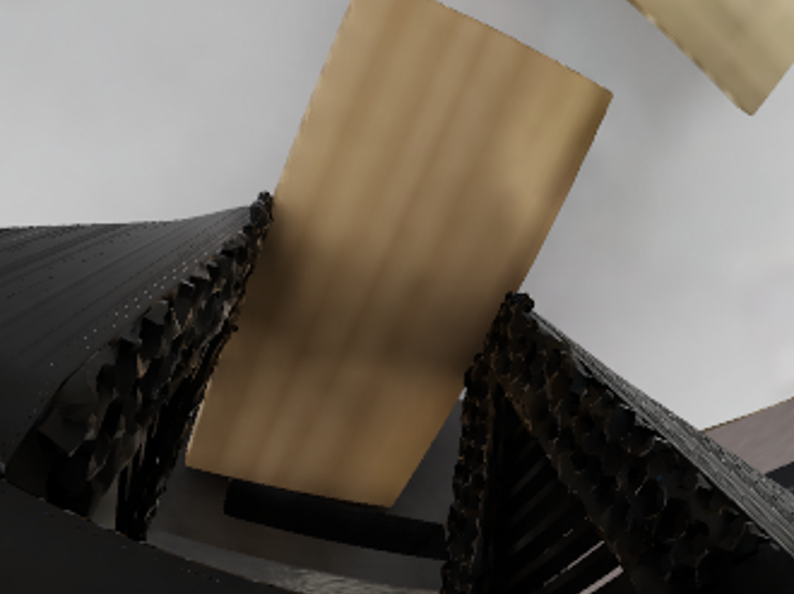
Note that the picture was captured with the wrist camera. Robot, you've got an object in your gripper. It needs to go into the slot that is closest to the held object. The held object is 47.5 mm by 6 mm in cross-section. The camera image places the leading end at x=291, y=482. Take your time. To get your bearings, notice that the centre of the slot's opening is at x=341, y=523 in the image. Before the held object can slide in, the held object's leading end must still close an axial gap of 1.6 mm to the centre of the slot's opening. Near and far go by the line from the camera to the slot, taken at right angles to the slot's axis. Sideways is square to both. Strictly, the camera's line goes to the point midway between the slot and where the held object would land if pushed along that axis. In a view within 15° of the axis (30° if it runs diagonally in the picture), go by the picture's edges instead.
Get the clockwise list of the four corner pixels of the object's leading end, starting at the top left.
x=186, y=447, x=387, y=490, x=392, y=508, x=183, y=466
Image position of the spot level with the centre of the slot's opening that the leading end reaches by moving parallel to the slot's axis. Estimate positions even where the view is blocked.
x=289, y=485
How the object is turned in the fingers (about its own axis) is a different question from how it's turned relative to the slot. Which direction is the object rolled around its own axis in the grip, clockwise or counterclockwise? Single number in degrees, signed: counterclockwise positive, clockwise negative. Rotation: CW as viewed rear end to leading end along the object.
9
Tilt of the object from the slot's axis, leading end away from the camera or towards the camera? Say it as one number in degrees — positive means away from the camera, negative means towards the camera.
-12
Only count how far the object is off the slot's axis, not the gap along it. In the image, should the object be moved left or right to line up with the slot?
Right
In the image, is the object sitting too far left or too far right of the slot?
Left
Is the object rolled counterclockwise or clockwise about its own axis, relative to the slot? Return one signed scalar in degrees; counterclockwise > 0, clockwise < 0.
5
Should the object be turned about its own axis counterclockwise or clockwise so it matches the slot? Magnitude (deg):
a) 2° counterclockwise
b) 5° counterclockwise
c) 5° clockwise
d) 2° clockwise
c
